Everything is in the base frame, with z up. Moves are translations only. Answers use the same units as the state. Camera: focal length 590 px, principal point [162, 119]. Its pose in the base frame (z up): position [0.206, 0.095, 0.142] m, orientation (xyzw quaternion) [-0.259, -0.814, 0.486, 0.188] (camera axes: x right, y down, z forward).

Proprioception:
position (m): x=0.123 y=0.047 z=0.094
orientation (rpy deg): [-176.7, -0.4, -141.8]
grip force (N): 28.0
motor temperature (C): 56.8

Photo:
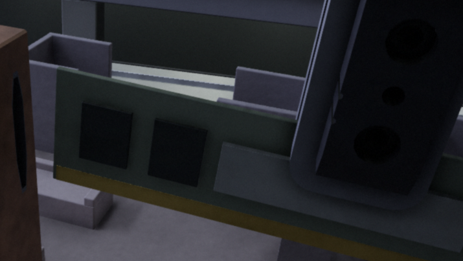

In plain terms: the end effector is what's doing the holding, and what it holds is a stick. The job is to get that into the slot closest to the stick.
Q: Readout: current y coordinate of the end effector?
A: 0.047
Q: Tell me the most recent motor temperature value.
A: 56.8 C
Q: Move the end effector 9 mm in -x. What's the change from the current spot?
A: x=-0.009 y=0.000 z=0.000
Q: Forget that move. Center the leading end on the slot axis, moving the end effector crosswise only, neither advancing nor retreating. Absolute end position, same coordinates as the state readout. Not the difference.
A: x=0.123 y=0.047 z=0.090
